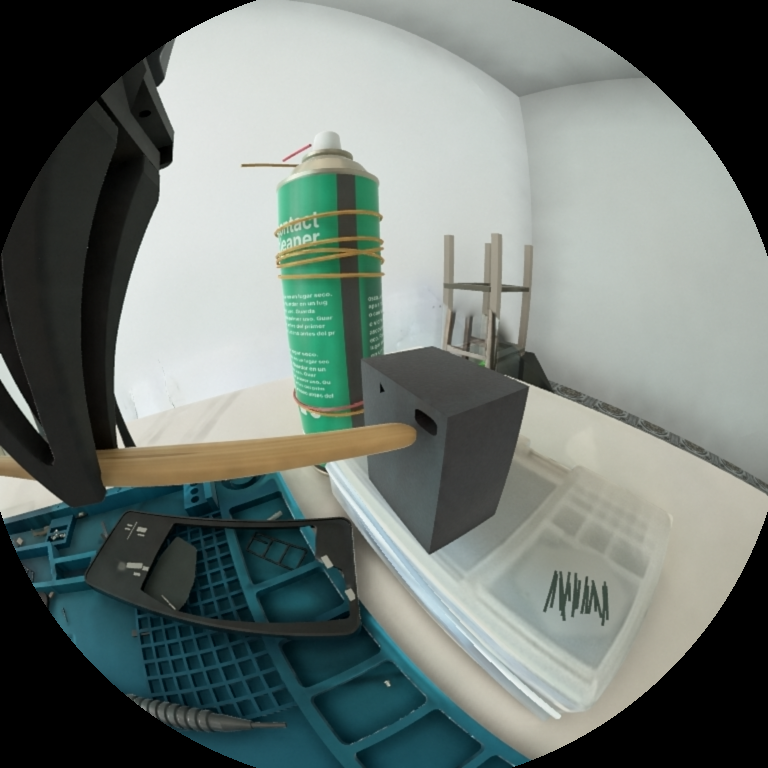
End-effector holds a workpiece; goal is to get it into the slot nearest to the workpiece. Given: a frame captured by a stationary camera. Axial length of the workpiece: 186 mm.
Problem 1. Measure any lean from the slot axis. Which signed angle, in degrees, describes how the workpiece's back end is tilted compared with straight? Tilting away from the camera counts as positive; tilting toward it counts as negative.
-4°

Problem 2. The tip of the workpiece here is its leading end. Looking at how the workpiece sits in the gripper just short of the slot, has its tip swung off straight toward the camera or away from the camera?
Its tip has swung 4° away from the camera.

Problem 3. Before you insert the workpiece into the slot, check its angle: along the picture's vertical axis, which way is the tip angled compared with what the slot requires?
Down

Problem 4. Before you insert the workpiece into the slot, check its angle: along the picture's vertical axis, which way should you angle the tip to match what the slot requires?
Up

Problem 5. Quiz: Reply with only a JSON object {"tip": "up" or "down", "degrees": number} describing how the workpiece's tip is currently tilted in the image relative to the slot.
{"tip": "down", "degrees": 7}

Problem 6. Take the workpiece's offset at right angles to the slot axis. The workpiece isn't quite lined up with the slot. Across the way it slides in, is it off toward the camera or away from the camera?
away

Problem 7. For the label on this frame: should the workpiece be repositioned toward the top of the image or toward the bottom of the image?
Top

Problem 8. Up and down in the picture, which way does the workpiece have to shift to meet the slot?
Up

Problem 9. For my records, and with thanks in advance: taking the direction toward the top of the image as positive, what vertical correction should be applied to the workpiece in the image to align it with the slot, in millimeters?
+1.7 mm
